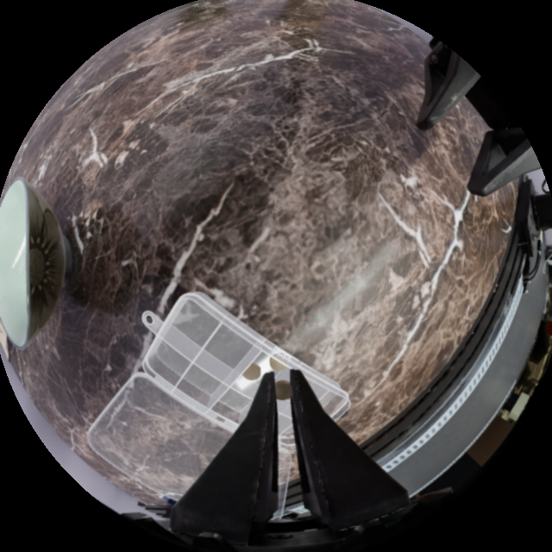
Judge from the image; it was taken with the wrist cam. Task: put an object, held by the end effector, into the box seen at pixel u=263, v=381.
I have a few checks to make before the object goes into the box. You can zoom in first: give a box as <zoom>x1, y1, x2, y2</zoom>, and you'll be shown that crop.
<zoom>220, 320, 370, 470</zoom>
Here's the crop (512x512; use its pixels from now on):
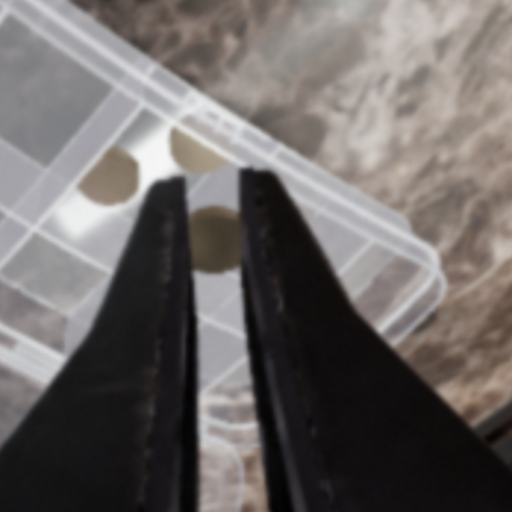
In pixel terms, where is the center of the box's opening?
(149, 208)
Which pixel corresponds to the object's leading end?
(213, 230)
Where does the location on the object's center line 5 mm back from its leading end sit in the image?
(214, 248)
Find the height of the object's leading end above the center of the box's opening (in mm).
3.4
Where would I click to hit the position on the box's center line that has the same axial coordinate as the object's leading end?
(150, 220)
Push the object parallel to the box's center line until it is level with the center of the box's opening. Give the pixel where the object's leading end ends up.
(211, 218)
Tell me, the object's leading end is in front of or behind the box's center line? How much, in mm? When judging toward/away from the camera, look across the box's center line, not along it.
3.4 mm behind
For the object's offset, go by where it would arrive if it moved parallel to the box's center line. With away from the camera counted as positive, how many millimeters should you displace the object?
-3.4 mm
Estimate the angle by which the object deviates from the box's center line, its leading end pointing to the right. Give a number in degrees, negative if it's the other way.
4
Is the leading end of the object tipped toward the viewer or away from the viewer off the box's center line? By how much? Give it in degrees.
2 degrees away
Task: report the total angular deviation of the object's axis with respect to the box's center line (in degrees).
4
